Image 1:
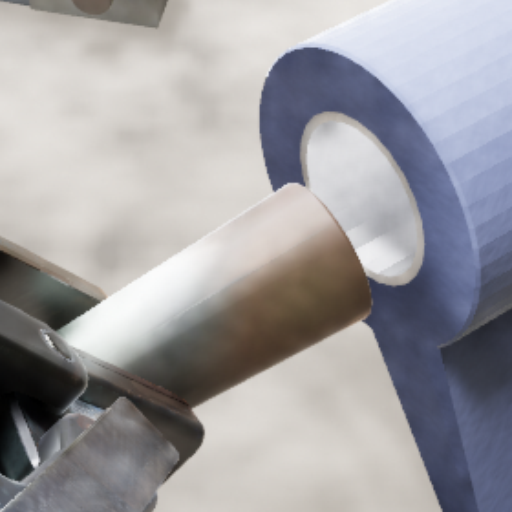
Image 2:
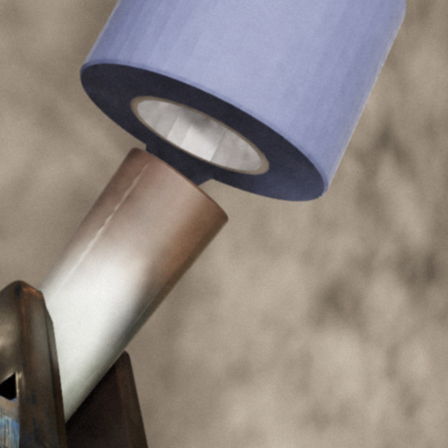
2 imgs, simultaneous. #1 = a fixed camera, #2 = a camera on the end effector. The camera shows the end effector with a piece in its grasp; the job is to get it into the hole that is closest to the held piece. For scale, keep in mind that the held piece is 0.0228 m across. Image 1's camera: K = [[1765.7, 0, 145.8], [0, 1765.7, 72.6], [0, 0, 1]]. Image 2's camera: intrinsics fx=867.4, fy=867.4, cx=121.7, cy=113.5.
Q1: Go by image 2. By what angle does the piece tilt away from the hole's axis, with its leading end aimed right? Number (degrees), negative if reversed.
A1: +10

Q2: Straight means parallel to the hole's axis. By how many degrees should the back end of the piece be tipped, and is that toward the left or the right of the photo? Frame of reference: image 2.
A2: 10°, toward the right.

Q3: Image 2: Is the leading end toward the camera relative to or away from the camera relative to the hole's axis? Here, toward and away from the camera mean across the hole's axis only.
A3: Away

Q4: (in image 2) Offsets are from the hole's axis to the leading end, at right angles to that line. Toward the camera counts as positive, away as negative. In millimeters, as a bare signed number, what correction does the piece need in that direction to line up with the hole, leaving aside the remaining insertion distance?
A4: 4

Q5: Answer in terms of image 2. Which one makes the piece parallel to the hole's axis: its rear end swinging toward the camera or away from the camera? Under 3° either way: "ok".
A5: Toward

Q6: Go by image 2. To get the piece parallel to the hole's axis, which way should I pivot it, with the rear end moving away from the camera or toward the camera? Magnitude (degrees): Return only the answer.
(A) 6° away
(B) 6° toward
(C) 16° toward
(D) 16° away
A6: B
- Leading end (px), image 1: (329, 248)
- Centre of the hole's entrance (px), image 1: (360, 199)
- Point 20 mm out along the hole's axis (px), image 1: (255, 254)
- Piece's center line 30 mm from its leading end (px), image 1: (158, 349)
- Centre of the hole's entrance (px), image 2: (198, 136)
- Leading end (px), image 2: (180, 182)
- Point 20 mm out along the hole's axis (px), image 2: (150, 232)
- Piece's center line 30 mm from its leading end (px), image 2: (83, 313)
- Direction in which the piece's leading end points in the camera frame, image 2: [0.60, -0.78, 0.15]
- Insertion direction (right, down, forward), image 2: [0.45, -0.85, 0.26]
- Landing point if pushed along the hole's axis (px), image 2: (199, 144)
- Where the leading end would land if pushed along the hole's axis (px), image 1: (372, 225)
